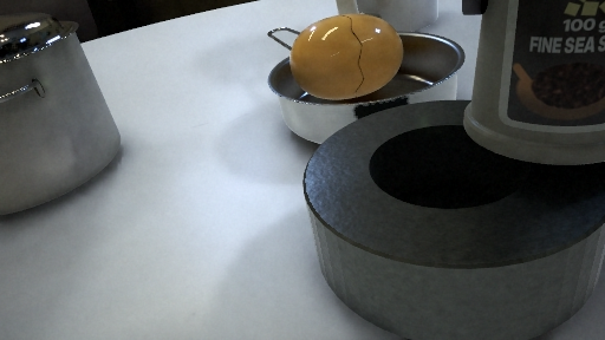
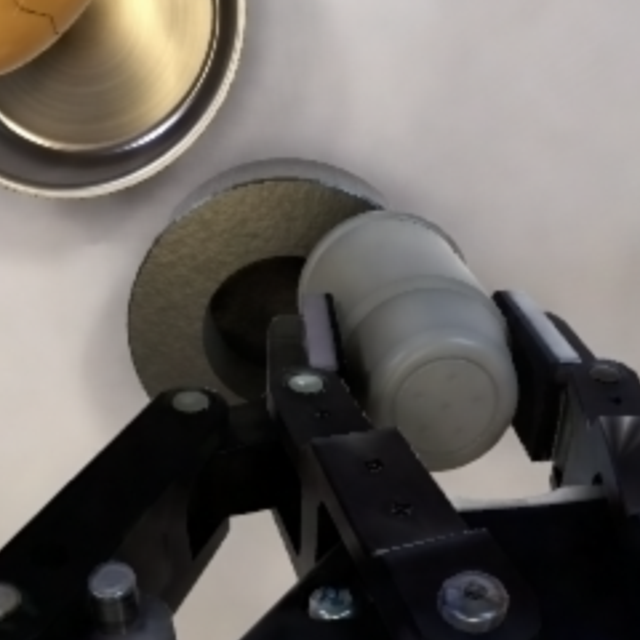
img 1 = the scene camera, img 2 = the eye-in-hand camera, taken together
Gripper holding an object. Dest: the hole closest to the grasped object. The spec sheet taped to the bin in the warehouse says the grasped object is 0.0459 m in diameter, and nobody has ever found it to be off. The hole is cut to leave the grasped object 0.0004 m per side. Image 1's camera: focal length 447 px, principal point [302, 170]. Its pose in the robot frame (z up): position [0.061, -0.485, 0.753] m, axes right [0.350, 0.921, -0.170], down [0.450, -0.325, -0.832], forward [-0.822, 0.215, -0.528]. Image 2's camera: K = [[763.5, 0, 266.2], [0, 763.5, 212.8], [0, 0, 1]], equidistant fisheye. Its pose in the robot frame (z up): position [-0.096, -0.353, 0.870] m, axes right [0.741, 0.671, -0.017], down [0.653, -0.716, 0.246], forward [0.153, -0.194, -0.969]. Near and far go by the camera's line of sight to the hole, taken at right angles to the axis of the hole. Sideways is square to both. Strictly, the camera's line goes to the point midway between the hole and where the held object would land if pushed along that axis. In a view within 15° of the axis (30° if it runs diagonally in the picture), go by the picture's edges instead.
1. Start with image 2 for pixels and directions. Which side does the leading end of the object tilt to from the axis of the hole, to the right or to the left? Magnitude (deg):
left, 2°

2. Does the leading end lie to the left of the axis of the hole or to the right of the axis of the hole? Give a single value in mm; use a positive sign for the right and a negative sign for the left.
28

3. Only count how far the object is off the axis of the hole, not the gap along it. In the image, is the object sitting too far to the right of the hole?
Yes

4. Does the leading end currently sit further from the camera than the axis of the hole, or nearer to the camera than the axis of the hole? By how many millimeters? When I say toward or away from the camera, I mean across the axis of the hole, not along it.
nearer, 9 mm

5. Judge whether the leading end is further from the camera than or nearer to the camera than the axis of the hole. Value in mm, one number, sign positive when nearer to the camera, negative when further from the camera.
9

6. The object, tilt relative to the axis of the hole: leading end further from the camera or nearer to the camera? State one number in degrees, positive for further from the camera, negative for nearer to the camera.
3

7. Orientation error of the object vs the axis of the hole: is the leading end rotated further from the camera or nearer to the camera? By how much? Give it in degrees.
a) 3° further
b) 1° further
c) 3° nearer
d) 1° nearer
a

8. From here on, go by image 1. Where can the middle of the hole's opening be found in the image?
[445, 161]

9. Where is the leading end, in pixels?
[545, 128]

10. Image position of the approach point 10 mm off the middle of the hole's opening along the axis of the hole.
[445, 132]

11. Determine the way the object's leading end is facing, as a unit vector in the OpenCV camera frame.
[0.12, 0.86, 0.49]

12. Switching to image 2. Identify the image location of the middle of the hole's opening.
[286, 336]

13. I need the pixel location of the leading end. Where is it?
[384, 293]

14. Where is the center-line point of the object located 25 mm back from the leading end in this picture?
[400, 324]

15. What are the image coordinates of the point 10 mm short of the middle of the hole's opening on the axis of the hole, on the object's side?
[286, 350]

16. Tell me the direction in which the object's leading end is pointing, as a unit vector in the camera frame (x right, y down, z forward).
[-0.01, -0.18, 0.98]

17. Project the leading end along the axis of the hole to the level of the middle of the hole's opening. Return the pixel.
[381, 286]

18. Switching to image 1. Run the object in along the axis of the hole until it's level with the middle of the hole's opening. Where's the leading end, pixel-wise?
[543, 145]

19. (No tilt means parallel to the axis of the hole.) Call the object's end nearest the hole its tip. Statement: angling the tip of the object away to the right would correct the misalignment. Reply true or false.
true

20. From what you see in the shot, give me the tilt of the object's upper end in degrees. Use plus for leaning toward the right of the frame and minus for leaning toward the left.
2°

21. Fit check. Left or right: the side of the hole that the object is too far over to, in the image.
Right
